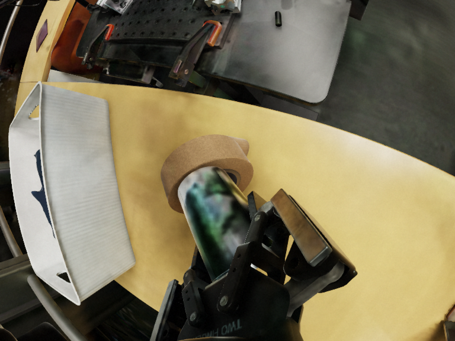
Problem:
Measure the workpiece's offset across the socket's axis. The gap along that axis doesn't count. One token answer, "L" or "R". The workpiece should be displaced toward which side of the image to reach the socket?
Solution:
R
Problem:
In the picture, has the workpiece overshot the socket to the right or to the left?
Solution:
It has overshot to the left.
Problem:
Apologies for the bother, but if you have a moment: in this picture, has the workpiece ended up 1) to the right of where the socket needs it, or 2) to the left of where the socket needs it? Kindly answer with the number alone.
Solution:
2
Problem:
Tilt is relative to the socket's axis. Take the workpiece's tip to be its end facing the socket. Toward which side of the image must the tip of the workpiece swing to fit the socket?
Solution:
Right
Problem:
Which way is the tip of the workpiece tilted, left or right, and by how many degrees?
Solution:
Left, 4 degrees
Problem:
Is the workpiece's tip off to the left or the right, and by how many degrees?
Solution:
The left, 4°
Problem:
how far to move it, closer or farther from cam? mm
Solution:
farther, 24.6 mm
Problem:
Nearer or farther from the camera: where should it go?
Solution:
farther
